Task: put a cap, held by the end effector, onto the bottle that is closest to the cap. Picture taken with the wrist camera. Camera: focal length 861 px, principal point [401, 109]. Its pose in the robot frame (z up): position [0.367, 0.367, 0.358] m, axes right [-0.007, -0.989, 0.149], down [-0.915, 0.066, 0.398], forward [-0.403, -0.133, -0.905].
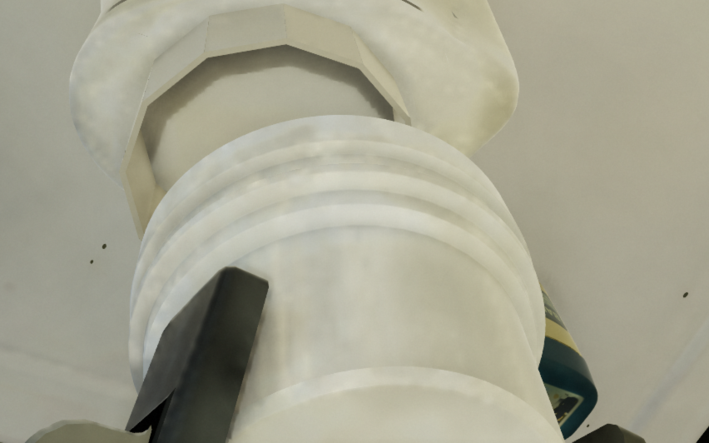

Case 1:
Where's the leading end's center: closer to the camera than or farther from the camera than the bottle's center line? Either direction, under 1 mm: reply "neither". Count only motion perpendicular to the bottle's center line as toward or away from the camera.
farther

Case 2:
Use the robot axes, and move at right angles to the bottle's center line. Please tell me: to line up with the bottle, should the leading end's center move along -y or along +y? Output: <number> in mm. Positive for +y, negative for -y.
10.6

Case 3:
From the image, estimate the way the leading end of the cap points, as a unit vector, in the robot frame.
[0.00, 0.00, -1.00]

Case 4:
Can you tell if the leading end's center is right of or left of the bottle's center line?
right

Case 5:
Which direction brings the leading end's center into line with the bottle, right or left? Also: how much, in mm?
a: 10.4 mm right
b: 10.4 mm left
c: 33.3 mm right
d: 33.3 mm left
b

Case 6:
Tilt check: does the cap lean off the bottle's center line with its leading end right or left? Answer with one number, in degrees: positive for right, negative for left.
0.2

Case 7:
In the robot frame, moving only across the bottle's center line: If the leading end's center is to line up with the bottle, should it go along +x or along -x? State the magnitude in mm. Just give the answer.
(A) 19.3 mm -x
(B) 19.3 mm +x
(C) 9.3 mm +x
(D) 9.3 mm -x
C

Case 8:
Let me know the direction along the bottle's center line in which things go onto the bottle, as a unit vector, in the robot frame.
[0.00, 0.00, -1.00]
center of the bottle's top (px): [274, 178]
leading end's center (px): [333, 278]
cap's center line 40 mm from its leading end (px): [353, 425]
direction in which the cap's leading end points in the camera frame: [-0.14, -0.39, 0.91]
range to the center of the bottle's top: 19.2 cm
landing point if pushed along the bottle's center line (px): [324, 211]
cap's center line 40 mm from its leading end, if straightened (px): [354, 425]
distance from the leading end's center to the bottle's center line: 14.1 mm
